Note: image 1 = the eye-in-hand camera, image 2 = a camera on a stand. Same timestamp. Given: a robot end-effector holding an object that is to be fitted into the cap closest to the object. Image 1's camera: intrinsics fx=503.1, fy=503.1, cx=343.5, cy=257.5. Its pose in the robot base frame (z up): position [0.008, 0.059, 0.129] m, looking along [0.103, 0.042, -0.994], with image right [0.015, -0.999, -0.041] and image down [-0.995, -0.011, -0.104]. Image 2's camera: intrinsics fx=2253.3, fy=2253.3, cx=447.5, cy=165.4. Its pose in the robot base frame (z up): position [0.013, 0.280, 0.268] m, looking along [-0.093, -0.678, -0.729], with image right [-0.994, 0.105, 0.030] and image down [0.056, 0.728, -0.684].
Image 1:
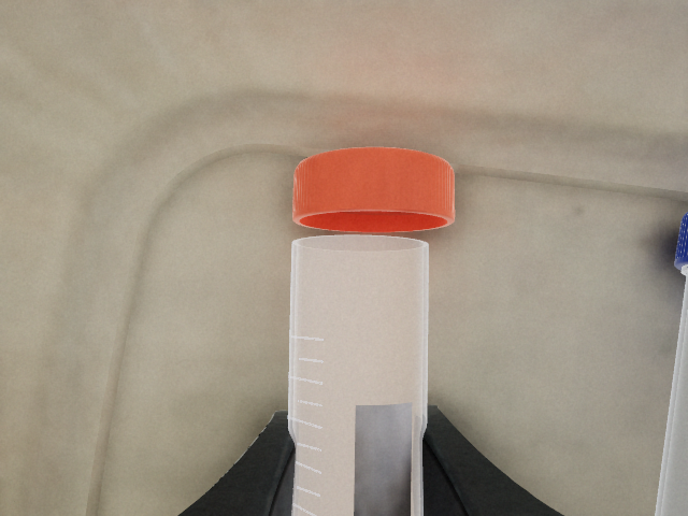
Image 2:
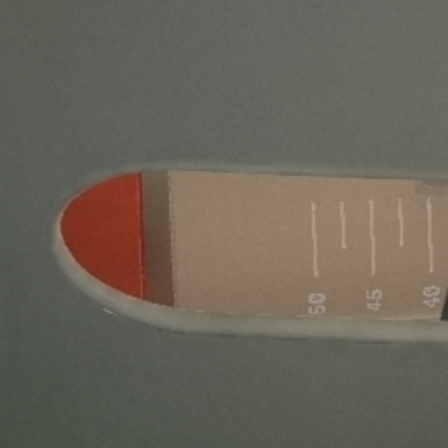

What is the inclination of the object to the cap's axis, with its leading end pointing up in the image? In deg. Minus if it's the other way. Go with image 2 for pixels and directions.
-1

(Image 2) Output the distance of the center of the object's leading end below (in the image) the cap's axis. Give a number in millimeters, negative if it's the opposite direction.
+3

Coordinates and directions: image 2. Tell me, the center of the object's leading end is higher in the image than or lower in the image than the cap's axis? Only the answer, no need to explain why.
Lower

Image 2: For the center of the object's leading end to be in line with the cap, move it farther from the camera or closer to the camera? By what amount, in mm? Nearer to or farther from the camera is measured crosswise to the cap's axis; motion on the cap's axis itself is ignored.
Farther, 1 mm

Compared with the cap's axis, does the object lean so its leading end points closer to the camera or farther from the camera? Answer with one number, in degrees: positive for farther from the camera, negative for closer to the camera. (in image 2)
+1

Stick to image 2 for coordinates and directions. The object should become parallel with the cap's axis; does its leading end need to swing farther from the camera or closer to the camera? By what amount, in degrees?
Closer, 1°

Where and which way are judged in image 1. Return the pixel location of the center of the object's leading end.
(359, 244)

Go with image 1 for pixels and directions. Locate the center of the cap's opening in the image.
(372, 222)

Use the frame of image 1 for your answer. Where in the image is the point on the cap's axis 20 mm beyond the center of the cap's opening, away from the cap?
(371, 315)

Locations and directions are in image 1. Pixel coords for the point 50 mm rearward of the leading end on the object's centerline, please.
(356, 479)

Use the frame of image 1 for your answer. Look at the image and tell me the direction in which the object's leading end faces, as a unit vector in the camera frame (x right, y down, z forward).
[0.02, -1.00, 0.09]

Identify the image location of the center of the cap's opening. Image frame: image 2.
(141, 218)

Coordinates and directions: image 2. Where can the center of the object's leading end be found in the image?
(173, 238)

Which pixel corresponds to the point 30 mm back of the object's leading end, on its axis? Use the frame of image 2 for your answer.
(377, 228)

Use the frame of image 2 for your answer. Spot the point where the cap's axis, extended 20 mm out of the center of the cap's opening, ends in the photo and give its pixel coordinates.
(278, 213)

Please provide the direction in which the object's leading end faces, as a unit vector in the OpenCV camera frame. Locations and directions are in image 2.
[-0.99, 0.05, -0.10]

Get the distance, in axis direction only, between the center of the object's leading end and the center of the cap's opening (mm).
5 mm

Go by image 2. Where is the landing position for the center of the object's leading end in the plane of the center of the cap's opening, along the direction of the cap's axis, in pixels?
(142, 239)

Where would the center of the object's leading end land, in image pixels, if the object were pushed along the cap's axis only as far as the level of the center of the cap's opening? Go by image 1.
(360, 223)

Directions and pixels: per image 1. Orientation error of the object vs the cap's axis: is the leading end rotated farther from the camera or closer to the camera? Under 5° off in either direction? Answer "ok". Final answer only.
ok
